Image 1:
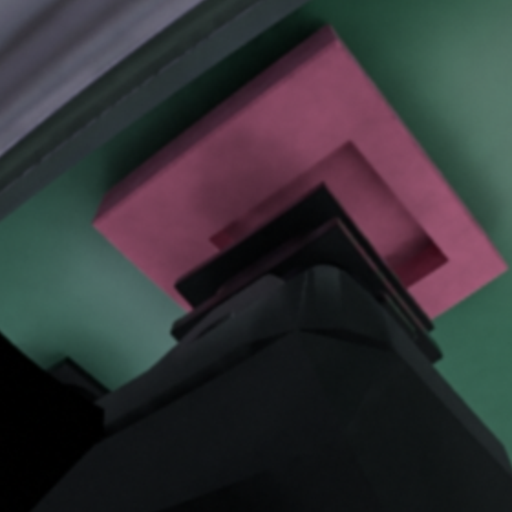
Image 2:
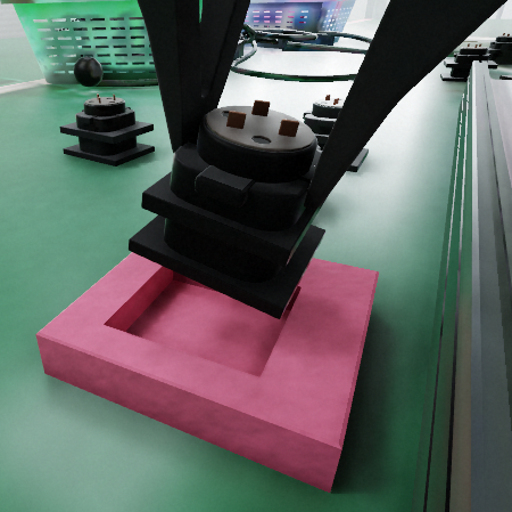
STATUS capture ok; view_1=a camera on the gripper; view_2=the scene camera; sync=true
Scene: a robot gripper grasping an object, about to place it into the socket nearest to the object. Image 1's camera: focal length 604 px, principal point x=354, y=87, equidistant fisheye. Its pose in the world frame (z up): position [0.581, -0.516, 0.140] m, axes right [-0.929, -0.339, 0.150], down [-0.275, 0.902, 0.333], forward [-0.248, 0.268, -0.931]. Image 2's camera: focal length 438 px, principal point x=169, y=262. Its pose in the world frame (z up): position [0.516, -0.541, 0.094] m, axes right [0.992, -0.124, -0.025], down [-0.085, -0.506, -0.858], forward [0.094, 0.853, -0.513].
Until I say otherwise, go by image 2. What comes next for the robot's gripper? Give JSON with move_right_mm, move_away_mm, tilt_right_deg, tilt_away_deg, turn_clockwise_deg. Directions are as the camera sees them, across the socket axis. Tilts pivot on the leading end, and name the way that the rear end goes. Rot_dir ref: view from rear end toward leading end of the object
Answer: {"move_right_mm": -6.0, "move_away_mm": -6.0, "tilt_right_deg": -9, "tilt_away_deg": 7, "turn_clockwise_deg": -2}
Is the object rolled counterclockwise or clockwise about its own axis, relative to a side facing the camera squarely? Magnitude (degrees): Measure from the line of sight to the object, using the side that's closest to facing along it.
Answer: Clockwise, 16°
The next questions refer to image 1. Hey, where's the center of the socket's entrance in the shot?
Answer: x=333, y=252
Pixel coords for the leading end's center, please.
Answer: x=306, y=303
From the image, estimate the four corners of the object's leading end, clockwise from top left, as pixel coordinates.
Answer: x=175, y=279, x=323, y=179, x=432, y=320, x=292, y=405
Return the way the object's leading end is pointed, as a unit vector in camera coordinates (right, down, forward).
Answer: [-0.10, -0.15, 0.98]
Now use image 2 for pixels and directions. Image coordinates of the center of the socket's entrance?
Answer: x=207, y=304
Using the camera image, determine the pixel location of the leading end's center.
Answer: x=230, y=245
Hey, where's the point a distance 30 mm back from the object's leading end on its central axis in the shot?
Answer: x=254, y=148
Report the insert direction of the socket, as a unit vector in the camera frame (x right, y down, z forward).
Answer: [0.02, 0.86, 0.51]
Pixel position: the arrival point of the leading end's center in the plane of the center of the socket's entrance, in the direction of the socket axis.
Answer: x=227, y=294
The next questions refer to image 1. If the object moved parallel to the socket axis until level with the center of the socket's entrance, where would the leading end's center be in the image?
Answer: x=300, y=260
